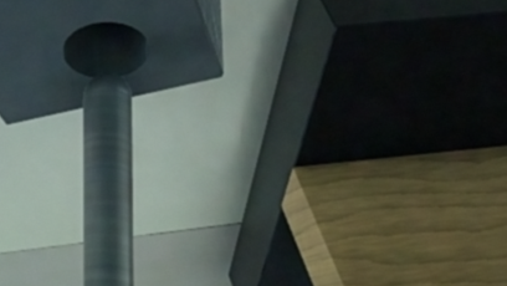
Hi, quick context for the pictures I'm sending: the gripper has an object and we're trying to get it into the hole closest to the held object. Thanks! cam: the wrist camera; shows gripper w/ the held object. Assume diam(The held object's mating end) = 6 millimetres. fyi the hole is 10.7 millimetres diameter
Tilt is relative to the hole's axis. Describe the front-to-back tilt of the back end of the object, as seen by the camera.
Leaning away from the camera
